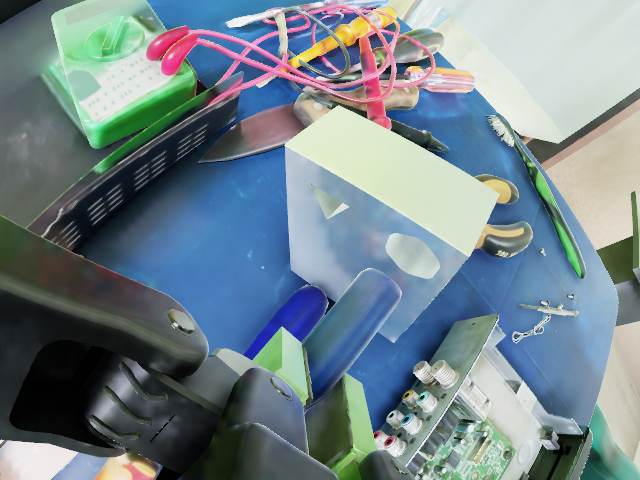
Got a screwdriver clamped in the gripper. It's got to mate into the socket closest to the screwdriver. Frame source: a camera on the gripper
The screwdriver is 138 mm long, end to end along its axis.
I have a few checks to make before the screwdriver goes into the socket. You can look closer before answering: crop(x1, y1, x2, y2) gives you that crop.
crop(310, 140, 520, 350)
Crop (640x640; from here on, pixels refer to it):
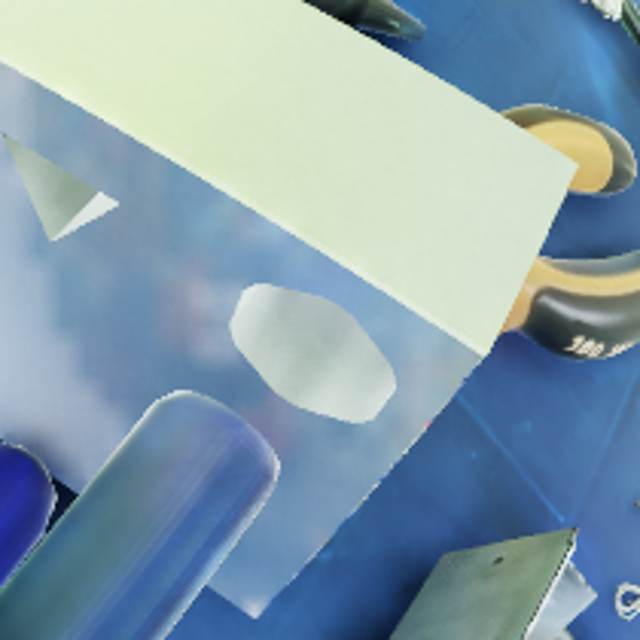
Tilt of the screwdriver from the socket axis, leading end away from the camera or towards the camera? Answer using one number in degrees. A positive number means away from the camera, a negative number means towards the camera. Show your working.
If it were straight, the screwdriver would be seen about 61° from end-on
It's seen about 69° from end-on
Its back end leans 69 - 61 = 8° away from the camera, so its leading end points towards the camera
Answer: -8
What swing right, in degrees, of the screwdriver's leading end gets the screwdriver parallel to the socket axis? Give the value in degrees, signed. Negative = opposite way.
-1
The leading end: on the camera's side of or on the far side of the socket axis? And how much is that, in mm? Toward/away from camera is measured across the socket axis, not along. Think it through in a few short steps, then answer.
Leading end at (229, 428), socket at (310, 356)
Gap along the axis ≈ 9.9 mm
Pushed straight in, it lands at (276, 362)
Its miss has a component of 25.1 px away from the camera
Scale that way ≈ 5.3 px/mm
Offset = 25.1 / 5.3 = 4.7 mm
Answer: 4.7 mm to the far side
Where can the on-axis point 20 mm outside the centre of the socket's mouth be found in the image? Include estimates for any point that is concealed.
(208, 500)
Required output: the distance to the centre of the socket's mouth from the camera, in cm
10.6 cm
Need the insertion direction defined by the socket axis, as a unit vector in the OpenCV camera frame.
[0.61, -0.65, 0.45]
